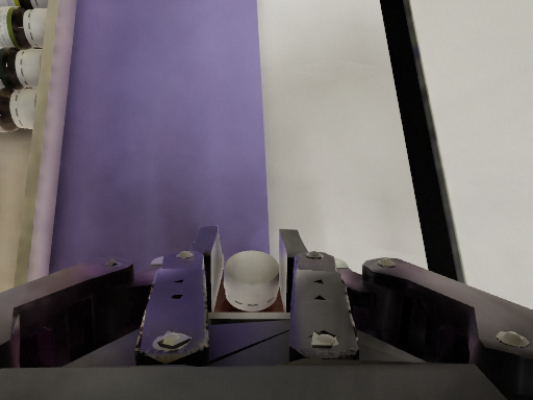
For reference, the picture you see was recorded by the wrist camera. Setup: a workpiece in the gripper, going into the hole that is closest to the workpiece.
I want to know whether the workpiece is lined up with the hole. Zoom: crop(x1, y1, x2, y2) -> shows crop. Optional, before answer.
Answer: crop(170, 230, 300, 360)
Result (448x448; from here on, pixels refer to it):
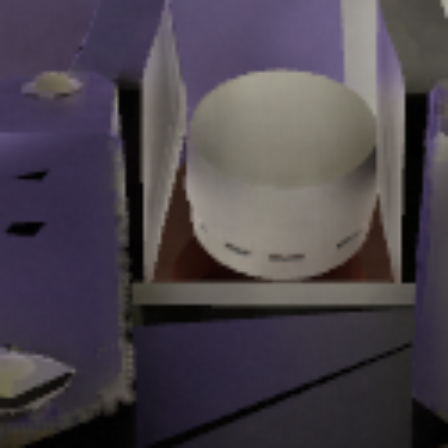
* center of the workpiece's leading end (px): (281, 216)
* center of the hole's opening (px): (268, 277)
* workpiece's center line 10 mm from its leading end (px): (283, 149)
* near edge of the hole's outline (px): (266, 352)
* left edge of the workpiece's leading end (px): (191, 215)
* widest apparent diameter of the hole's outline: 194 px
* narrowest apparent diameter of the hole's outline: 142 px
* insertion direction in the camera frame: [-0.04, 0.85, 0.53]
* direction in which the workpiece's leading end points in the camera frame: [-0.04, 0.86, 0.51]
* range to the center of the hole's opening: 19.5 cm
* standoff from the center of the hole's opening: 9.2 mm
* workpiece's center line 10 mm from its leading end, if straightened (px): (283, 150)
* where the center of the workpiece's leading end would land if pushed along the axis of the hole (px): (279, 274)
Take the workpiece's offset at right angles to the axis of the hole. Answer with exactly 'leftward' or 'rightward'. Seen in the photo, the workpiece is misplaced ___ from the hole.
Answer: rightward
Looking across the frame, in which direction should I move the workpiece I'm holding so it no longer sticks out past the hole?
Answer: To the left.
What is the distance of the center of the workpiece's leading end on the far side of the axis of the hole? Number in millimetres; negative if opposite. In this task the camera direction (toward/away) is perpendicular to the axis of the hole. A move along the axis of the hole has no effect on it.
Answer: 0.6
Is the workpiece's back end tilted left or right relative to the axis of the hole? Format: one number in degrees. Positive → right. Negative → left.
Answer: 0
